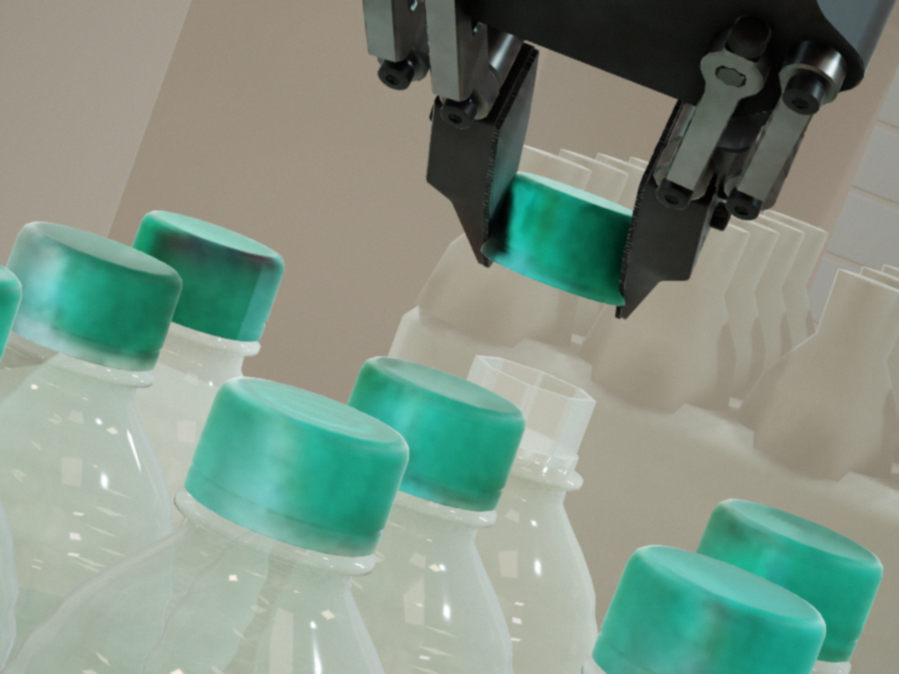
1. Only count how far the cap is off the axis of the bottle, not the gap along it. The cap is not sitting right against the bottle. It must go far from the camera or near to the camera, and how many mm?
Near to the camera, by 3.9 mm.
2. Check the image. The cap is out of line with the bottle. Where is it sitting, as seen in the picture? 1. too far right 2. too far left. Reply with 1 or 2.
2
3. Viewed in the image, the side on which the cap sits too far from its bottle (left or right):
Left
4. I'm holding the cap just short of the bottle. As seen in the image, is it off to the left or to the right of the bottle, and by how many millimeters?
To the left, 3.9 mm
